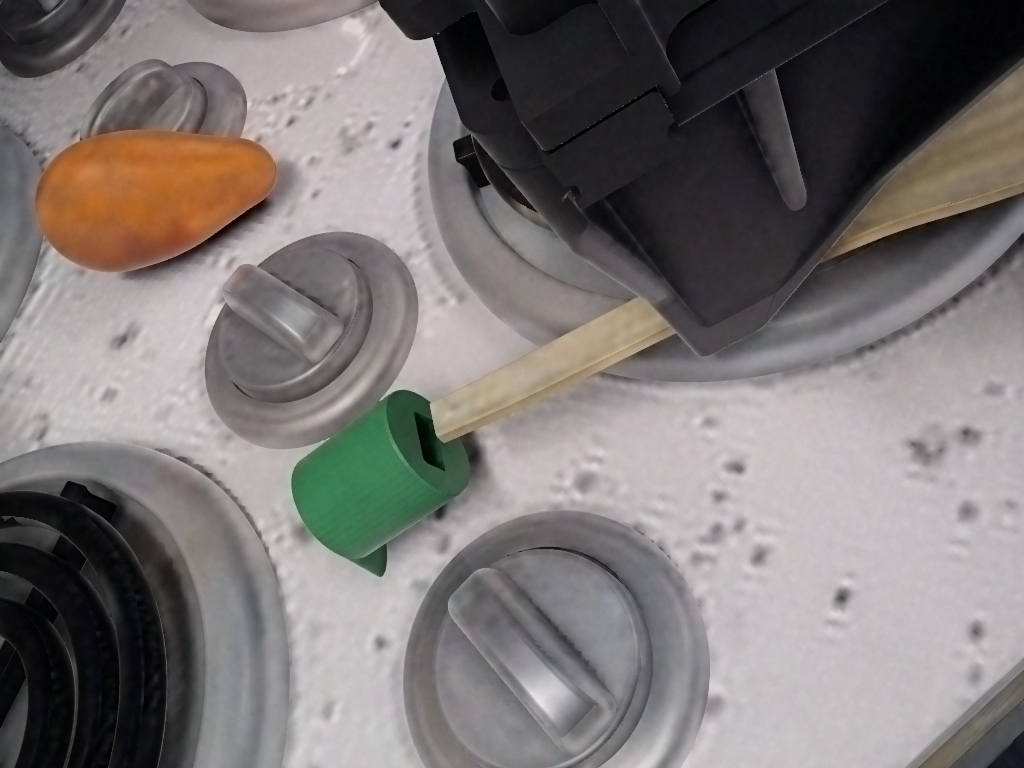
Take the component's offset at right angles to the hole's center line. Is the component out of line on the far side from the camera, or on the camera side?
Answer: On the camera side, 1.8 mm.
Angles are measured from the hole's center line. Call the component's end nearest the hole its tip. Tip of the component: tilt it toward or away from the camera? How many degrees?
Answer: Away, 9°
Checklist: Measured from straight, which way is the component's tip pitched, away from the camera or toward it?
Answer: The tip is pitched 9° toward the camera.
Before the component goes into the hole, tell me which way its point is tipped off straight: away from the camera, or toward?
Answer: Toward
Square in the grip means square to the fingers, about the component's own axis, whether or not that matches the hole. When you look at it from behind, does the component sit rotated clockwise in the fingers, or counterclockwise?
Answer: clockwise
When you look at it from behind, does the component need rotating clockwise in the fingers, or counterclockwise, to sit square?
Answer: counterclockwise
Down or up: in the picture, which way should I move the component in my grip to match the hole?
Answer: down
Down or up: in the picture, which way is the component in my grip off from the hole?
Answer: up
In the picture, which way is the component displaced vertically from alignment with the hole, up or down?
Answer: Up
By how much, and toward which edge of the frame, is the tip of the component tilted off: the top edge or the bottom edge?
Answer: 8° toward the top edge
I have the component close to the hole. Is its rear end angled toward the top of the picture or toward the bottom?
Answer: Bottom
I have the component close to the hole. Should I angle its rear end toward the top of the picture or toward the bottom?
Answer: Top
